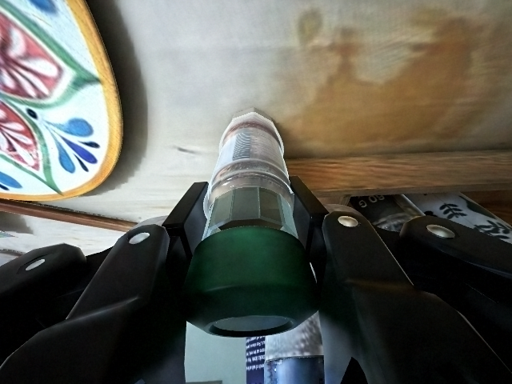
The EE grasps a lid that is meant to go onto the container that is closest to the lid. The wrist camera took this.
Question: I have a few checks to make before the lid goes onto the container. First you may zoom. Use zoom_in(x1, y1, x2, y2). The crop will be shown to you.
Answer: zoom_in(170, 150, 350, 330)
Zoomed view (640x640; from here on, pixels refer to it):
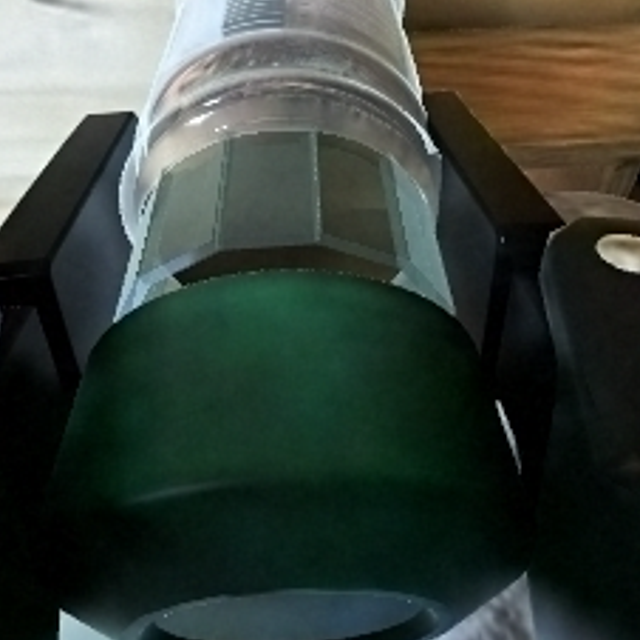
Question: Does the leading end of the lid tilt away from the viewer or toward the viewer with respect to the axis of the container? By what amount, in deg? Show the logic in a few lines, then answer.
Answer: Leading end at (285, 390)
10 mm back along its center line: (287, 498)
If it were straight, that would be at (284, 498)
The difference has a component of 0.0 px toward the viewer
At about 4.26 px/mm, that's 0.0 / 4.26 = 0.0 mm
Its back end leans asin(0.0 / 10) = 0° that way
=> 0°
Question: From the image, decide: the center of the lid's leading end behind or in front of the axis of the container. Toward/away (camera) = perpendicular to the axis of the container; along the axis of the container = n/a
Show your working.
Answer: Leading end at (285, 390), container at (286, 346)
Gap along the axis ≈ 2.7 mm
Pushed straight on, it lands at (285, 365)
Its miss has a component of 19.3 px away from the viewer
Scale that way ≈ 5.17 px/mm
Offset = 19.3 / 5.17 = 3.7 mm
=> Behind
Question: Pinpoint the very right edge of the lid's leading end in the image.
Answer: (474, 384)
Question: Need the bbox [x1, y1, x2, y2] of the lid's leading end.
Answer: [84, 267, 479, 470]
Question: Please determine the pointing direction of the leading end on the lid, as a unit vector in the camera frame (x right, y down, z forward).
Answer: [-0.05, -0.64, 0.76]
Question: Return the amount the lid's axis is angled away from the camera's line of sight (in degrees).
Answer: 63°
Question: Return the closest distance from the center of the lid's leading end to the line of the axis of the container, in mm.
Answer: 3.7 mm
